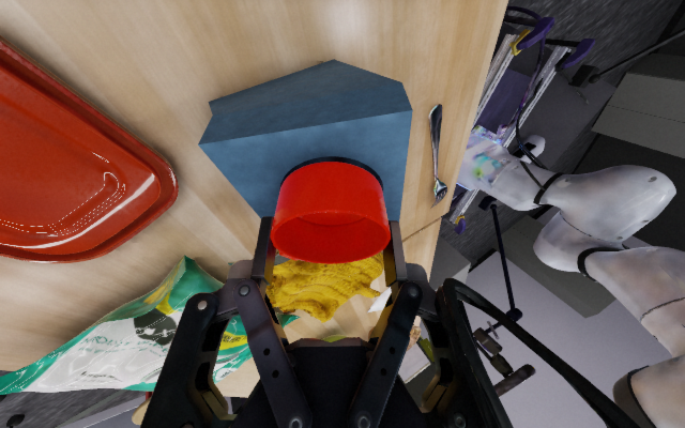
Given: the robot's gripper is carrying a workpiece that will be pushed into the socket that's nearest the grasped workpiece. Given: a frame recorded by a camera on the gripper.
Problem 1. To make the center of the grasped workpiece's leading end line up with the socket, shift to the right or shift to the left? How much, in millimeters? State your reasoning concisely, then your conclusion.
Leading end at (331, 197), socket at (332, 196)
Gap along the axis ≈ 4.4 mm
Pushed straight in, it lands at (331, 192)
Its miss has a component of 0.5 px to the left
Scale that way ≈ 1.38 px/mm
Offset = 0.5 / 1.38 = 0.4 mm
=> Right, 0.4 mm
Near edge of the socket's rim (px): (331, 156)
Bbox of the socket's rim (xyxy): [280, 156, 383, 223]
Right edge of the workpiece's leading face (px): (381, 197)
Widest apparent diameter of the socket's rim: 103 px
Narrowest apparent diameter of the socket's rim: 66 px
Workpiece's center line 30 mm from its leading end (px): (331, 235)
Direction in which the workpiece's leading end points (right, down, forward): [-0.02, -0.84, 0.55]
